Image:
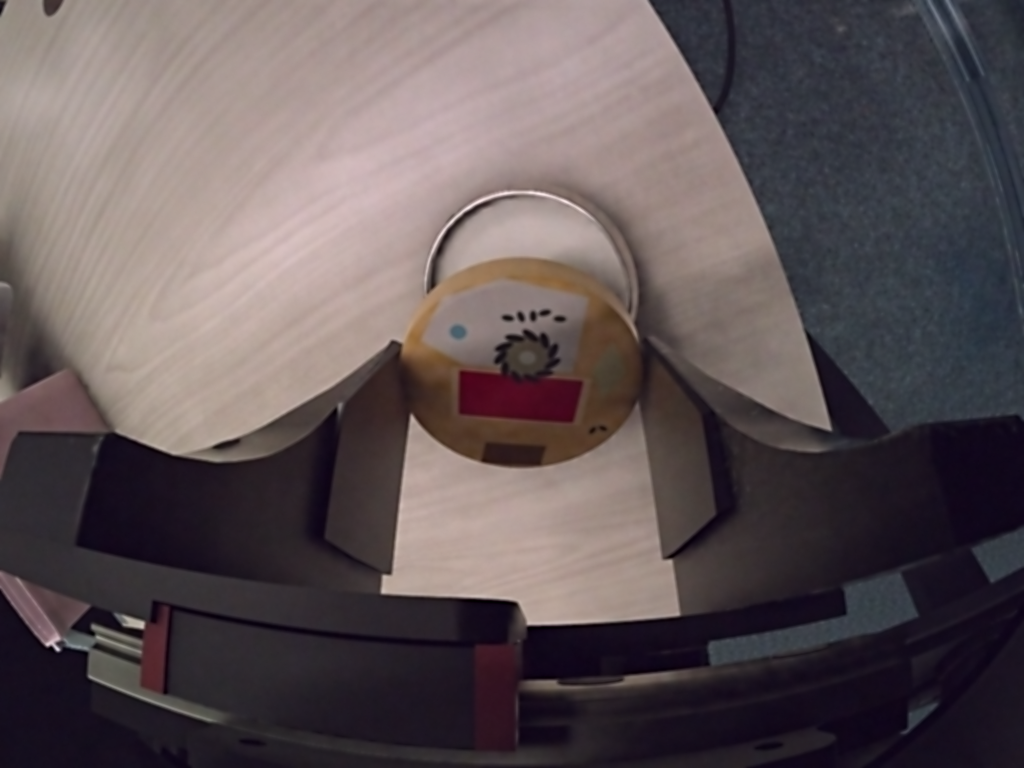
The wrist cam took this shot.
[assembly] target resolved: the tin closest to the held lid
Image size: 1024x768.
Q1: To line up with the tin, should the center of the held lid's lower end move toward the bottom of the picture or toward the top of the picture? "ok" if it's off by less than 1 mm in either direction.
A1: Up
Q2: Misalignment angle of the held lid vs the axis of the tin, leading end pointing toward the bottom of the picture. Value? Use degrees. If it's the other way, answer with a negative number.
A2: -14
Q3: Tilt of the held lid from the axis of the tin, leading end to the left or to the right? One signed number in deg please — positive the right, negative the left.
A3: -13
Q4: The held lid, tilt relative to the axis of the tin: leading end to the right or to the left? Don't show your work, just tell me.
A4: Left
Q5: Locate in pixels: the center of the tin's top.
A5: x=522, y=298
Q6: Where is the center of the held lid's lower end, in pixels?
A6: x=521, y=366
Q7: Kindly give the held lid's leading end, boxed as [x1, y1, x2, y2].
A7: [402, 257, 639, 449]
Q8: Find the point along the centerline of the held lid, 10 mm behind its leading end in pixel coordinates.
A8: x=521, y=387
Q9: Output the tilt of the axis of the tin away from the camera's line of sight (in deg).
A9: 20
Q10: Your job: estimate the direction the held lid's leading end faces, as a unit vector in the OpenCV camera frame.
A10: [0.02, -0.62, 0.78]
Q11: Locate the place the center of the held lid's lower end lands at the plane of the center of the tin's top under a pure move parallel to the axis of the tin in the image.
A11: x=530, y=352
